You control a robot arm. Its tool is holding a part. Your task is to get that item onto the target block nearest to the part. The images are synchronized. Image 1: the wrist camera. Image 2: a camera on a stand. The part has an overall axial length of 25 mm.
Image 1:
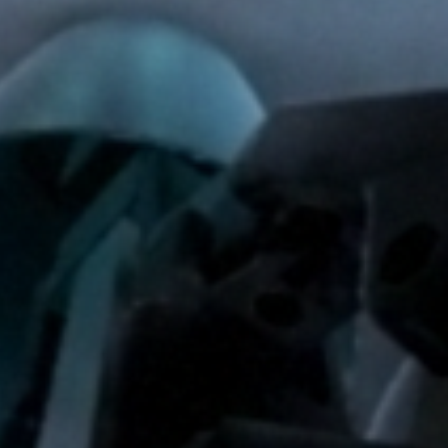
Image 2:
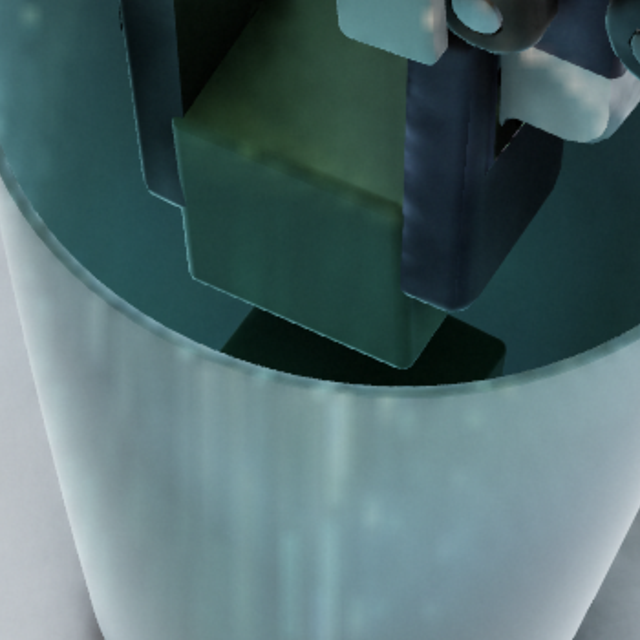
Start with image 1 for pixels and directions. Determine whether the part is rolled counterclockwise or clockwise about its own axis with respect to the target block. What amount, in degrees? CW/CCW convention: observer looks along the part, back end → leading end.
0 degrees
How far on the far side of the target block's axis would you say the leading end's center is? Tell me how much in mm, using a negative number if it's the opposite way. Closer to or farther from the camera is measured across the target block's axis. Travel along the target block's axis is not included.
0.5
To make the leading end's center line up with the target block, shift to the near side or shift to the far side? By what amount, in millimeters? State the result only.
near side, 0.5 mm
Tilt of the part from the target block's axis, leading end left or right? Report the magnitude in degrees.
0 degrees
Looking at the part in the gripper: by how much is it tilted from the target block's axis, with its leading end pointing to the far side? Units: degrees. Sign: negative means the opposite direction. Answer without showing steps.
6
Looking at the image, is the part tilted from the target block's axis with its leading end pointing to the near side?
no
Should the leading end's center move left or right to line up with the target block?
left
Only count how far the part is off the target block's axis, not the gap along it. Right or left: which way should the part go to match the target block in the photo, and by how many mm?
Left, 3.3 mm
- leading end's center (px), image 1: (155, 232)
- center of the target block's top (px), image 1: (143, 185)
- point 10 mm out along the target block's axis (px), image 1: (140, 208)
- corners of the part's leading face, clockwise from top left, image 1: (144, 142), (250, 224), (164, 314), (60, 238)
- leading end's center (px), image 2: (359, 239)
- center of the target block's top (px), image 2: (345, 369)
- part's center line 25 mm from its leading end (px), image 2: (350, 75)
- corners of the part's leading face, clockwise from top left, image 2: (313, 108), (531, 198), (407, 377), (185, 280)
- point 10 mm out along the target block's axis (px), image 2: (351, 310)
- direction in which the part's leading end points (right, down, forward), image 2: [0.05, 0.59, 0.81]
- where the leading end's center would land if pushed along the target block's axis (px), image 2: (348, 343)
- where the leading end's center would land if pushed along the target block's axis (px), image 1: (159, 189)
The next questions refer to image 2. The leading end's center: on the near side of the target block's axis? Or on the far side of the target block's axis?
far side
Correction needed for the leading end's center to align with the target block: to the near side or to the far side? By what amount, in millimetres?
near side, 3.4 mm
